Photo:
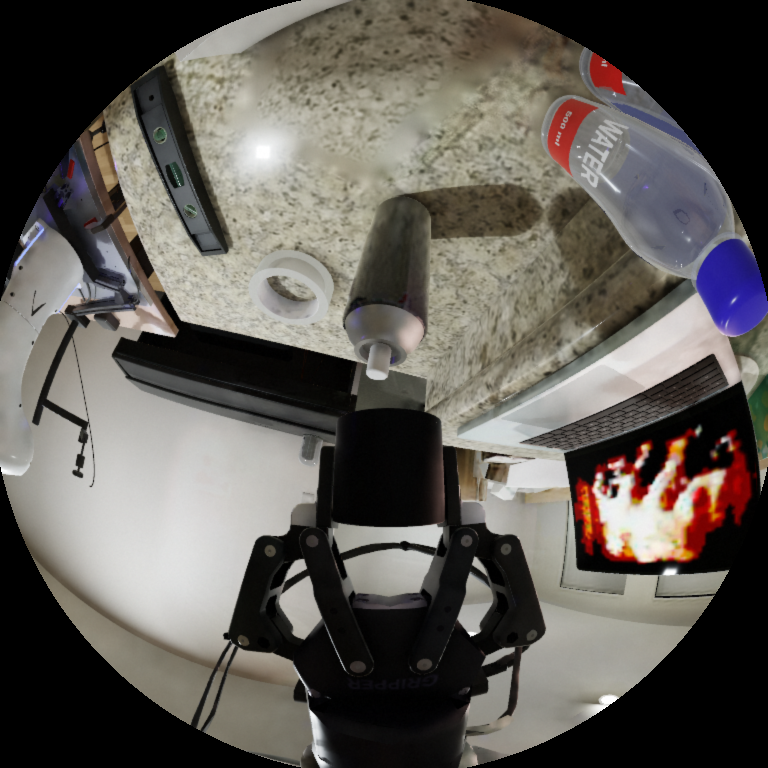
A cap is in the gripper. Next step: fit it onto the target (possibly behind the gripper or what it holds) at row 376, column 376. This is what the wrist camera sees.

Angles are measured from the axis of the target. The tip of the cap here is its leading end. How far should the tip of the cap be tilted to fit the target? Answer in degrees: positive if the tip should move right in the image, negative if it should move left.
+6°
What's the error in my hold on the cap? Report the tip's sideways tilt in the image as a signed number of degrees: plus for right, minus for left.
-6°
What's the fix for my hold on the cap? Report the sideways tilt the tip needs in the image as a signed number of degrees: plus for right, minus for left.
6°
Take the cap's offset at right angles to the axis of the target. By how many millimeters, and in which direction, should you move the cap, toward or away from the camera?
2.4 mm away from the camera
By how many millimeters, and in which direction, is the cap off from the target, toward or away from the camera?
2.4 mm toward the camera
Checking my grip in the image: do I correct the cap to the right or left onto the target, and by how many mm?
Left, 9.8 mm
